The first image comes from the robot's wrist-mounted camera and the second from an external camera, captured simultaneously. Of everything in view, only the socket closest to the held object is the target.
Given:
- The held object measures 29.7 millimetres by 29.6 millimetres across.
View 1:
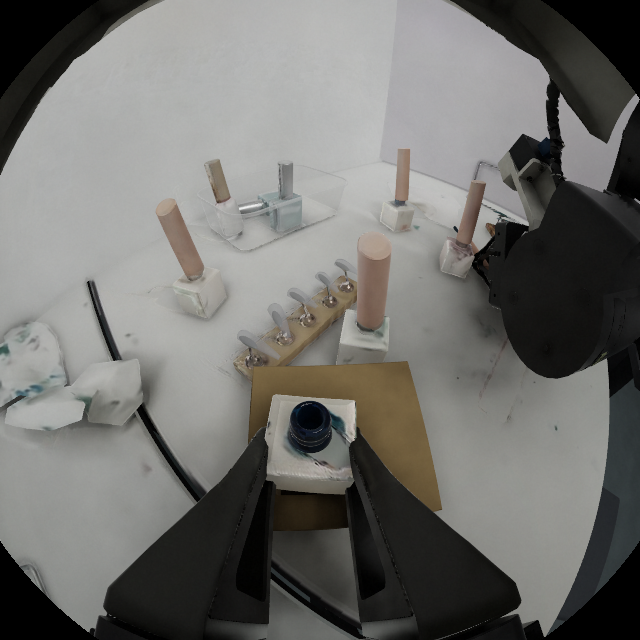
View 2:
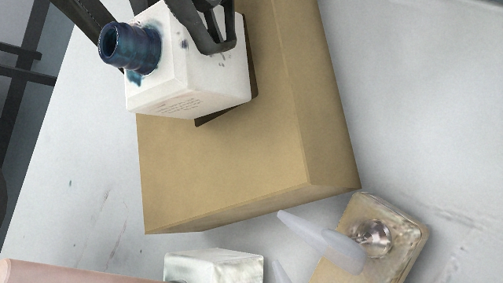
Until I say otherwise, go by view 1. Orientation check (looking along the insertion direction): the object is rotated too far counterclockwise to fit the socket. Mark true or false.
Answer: False
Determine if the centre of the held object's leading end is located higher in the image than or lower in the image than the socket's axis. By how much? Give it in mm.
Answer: 0 mm
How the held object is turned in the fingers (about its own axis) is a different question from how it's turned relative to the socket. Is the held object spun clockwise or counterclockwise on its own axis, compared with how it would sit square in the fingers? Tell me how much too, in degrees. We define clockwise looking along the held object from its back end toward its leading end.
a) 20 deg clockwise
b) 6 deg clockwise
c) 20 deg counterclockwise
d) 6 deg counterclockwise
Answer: b
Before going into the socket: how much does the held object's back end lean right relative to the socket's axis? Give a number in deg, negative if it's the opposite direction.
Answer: -1
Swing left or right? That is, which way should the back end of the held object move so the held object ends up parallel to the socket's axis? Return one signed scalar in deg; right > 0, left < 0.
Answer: 1
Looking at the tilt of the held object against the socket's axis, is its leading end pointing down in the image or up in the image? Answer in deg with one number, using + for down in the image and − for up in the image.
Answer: 5
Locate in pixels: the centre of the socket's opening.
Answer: (312,458)
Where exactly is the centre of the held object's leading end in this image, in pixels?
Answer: (311,458)
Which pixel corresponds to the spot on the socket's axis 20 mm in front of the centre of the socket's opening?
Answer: (313,447)
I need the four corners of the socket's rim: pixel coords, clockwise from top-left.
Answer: (275,425), (345,423), (353,491), (275,495)
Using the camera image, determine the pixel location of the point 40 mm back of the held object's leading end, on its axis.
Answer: (310,418)
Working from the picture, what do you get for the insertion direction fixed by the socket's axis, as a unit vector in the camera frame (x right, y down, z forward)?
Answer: [-0.04, 0.67, 0.74]
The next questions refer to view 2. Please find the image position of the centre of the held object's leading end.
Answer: (216,69)
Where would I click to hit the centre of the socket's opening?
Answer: (218,72)
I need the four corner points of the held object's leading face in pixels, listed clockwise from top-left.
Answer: (184,43), (244,13), (253,100), (191,120)
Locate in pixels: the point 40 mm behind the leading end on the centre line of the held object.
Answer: (111,43)
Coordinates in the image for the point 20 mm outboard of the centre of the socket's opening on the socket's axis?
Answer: (172,56)
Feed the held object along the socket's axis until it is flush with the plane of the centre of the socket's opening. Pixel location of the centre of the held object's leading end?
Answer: (219,70)
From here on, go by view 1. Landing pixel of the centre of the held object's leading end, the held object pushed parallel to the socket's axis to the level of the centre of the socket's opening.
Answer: (311,459)
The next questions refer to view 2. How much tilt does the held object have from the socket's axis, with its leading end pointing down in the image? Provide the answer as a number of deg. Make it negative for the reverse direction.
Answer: -3
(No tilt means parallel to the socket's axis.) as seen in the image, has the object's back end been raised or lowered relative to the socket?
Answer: it's been lowered.
